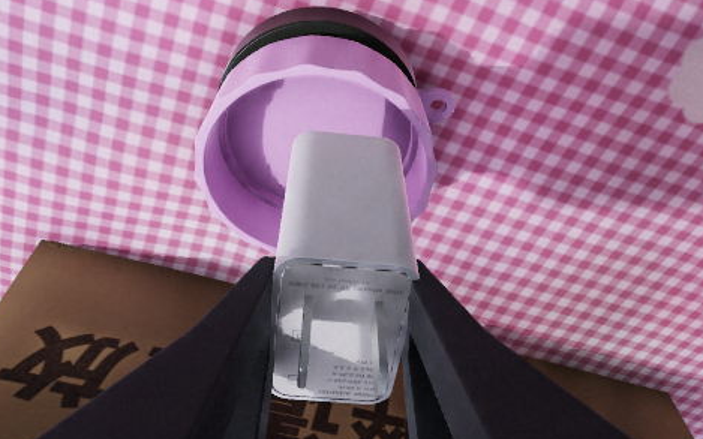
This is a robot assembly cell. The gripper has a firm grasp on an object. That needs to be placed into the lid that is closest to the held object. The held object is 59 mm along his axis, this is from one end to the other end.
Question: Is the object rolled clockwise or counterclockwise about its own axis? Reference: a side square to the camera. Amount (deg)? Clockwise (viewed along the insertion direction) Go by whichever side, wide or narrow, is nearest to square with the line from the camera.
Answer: 6° clockwise

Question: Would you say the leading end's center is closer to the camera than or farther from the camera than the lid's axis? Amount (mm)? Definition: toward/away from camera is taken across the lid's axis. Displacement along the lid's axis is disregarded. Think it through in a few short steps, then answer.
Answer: Leading end at [339, 198], lid at [315, 174]
Gap along the axis ≈ 15.8 mm
Pushed straight in, it lands at [340, 162]
Its miss has a component of 13.6 px closer to the camera
Scale that way ≈ 2.89 px/mm
Offset = 13.6 / 2.89 = 4.7 mm
=> 4.7 mm closer

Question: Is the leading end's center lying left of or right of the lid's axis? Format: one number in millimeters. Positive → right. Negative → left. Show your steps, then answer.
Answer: Leading end at [339, 198], lid at [315, 174]
Gap along the axis ≈ 15.8 mm
Pushed straight in, it lands at [340, 162]
Its miss has a component of 24.2 px right
Scale that way ≈ 3.56 px/mm
Offset = 24.2 / 3.56 = 6.8 mm
=> 6.8

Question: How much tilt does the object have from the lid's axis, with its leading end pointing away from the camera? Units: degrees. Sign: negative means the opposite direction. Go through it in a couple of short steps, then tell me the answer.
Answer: If it were straight, the object would be seen about 39° from end-on
It's seen about 38° from end-on
Its back end leans 39 - 38 = 1° closer to the camera, so its leading end points farther from the camera
=> 1

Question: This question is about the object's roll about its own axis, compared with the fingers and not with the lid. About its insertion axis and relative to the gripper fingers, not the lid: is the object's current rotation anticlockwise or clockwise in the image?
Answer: clockwise

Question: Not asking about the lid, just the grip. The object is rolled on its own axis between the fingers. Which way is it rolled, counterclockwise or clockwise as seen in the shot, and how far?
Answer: Clockwise, 6°

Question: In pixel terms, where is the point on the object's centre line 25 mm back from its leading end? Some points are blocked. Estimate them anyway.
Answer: [338, 268]

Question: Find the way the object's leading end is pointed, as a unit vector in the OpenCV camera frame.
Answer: [0.00, -0.54, 0.84]

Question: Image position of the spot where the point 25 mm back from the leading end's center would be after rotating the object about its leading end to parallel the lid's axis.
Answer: [337, 269]
